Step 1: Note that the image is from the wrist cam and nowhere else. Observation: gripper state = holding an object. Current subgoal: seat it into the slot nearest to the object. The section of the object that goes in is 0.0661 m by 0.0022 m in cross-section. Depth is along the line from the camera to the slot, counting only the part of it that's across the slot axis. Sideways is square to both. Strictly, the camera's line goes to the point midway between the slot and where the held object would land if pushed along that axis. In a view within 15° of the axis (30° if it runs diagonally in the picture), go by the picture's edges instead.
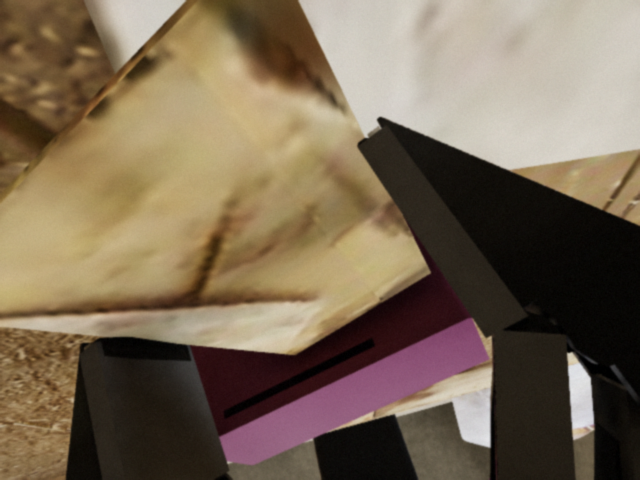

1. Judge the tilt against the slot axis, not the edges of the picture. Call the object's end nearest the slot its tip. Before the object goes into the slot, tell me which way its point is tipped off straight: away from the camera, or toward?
Away
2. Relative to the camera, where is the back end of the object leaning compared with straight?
Toward the camera
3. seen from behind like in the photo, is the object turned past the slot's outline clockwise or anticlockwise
anticlockwise
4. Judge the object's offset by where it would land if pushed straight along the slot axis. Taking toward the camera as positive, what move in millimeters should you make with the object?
-9 mm
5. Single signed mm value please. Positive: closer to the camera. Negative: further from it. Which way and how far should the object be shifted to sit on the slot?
-9
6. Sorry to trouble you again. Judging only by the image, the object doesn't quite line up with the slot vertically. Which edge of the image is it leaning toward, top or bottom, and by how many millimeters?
Top, 33 mm
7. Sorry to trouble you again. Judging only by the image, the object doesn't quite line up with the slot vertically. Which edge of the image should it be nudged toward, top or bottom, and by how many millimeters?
Bottom, 33 mm
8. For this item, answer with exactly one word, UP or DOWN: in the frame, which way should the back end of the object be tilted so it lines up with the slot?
UP
